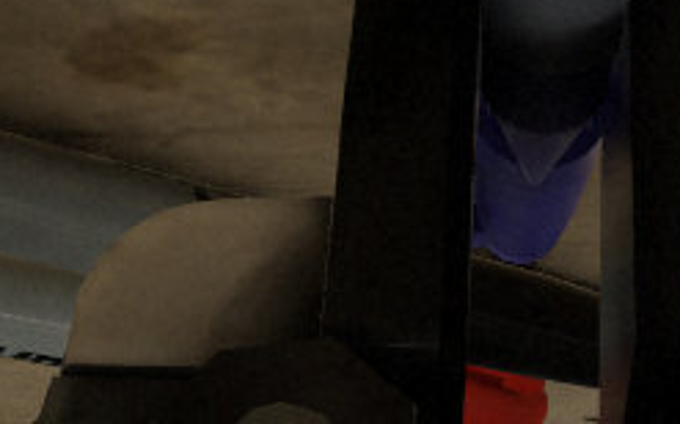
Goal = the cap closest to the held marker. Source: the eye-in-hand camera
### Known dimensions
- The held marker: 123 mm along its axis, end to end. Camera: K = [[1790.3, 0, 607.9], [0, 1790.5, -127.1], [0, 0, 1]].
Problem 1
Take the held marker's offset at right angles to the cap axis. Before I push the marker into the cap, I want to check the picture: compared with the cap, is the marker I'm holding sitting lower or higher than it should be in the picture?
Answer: lower
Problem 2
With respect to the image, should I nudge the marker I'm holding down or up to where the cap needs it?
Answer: up
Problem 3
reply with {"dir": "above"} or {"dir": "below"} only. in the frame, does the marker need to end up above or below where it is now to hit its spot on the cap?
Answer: {"dir": "above"}
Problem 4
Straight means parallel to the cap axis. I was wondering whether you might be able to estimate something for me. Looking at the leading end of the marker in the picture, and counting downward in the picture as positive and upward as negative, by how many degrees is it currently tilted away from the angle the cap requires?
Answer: +7°
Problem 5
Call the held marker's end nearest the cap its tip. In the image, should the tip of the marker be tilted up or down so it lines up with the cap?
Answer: up
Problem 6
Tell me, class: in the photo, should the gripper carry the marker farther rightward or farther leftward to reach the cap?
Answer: It should carry it farther rightward.
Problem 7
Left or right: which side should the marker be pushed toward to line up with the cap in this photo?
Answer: right
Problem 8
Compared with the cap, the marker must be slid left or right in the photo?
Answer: Right
